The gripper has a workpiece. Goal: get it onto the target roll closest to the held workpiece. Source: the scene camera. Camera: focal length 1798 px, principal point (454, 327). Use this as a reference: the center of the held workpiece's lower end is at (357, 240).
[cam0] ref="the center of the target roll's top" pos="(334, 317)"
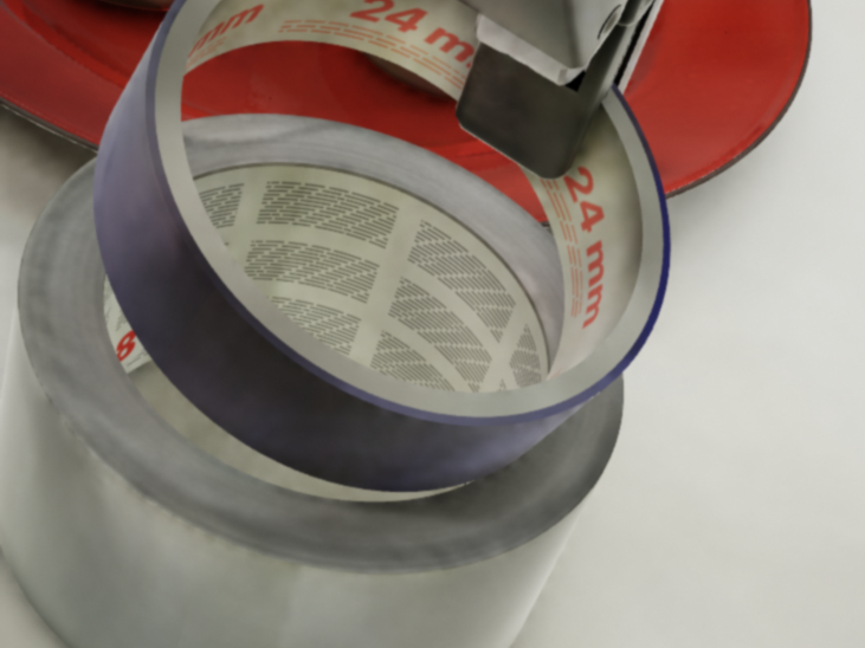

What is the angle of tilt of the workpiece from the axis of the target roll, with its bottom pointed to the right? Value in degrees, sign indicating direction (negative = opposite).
-13
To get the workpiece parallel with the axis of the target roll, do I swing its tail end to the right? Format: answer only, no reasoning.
No
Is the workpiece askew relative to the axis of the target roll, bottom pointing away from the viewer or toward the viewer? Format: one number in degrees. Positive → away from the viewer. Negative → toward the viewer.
12
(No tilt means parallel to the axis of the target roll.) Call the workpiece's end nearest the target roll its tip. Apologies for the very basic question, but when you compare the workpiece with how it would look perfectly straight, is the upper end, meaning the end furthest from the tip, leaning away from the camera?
No
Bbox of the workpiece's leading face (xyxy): [93, 15, 590, 490]
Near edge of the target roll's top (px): (254, 553)
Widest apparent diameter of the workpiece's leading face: 544 px
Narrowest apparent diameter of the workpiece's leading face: 421 px
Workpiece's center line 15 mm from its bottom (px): (396, 193)
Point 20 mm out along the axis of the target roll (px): (363, 232)
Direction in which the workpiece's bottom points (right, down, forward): [-0.45, 0.44, 0.78]
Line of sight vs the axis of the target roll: 46°
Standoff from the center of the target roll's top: 17.2 mm
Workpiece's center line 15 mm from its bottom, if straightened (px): (380, 171)
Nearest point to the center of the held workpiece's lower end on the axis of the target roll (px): (359, 244)
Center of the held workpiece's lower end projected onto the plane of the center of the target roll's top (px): (332, 313)
